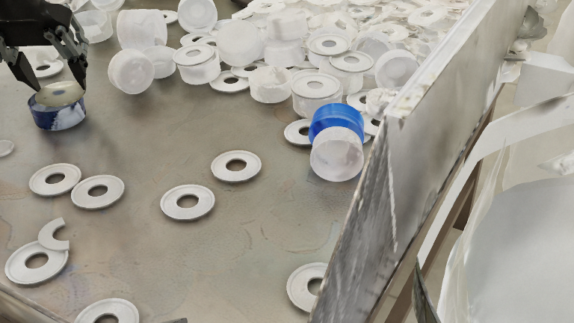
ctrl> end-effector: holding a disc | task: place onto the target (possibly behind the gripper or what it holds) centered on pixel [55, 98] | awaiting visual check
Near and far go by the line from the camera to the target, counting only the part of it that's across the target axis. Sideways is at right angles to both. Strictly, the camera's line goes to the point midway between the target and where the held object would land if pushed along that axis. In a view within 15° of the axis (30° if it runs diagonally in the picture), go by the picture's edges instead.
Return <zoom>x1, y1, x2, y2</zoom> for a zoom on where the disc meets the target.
<zoom>0, 40, 120, 160</zoom>
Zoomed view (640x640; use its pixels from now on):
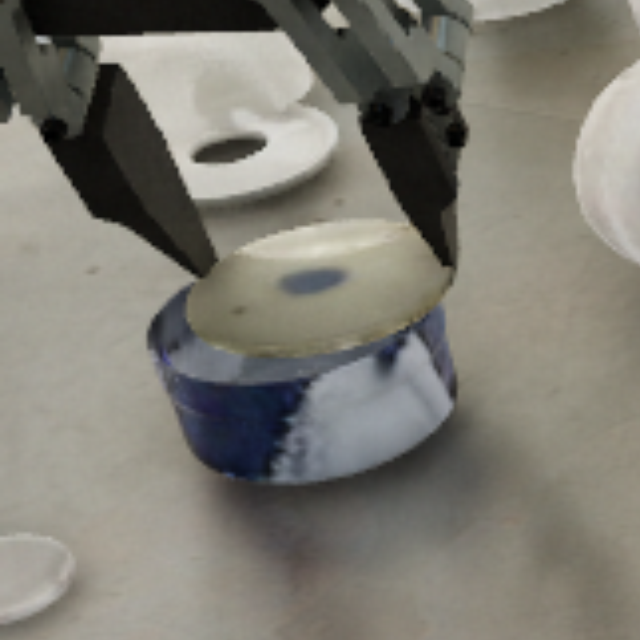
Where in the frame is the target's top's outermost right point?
(438, 279)
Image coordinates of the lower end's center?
(323, 292)
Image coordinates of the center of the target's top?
(293, 312)
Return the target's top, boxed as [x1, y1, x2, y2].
[145, 242, 438, 387]
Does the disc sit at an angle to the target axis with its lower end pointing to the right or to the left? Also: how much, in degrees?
0°
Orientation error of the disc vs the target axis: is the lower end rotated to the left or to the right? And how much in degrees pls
0°
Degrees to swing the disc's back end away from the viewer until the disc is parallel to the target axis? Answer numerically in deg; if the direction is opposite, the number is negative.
0
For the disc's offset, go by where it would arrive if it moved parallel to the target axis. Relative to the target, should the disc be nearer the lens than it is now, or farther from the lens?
Nearer
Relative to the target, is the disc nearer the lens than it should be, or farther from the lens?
Farther
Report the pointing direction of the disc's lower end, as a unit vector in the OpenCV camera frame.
[0.03, 0.80, 0.59]
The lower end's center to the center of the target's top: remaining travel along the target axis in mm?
1 mm
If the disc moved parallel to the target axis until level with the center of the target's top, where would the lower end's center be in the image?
(325, 298)
